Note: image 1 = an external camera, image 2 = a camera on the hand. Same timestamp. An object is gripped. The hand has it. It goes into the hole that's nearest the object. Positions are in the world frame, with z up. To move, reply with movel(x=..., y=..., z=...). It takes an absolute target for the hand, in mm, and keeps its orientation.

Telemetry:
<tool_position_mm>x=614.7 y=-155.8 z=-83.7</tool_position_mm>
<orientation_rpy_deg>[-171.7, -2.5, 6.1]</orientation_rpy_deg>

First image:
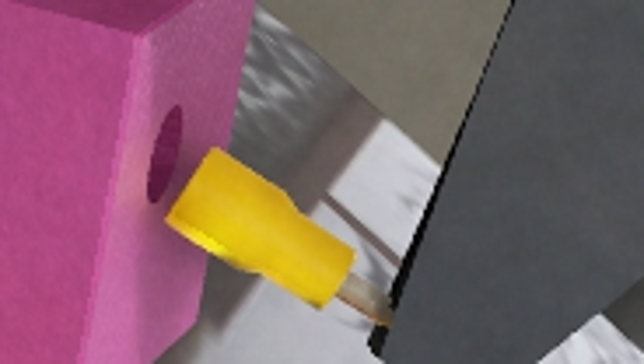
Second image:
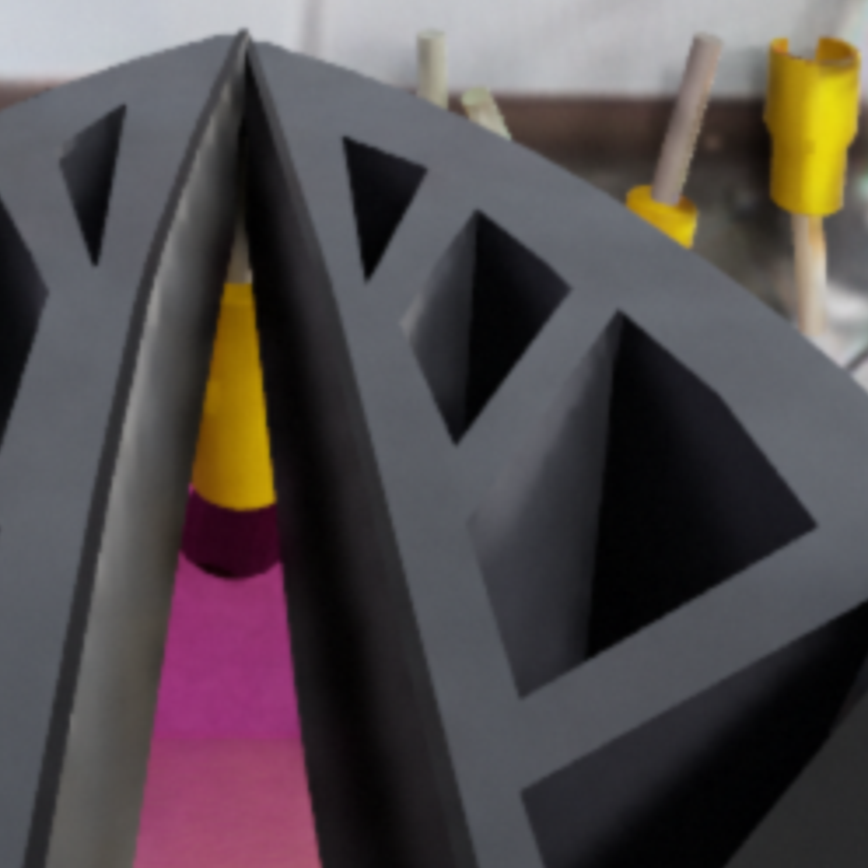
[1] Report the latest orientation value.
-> [-171.7, -2.5, 6.1]
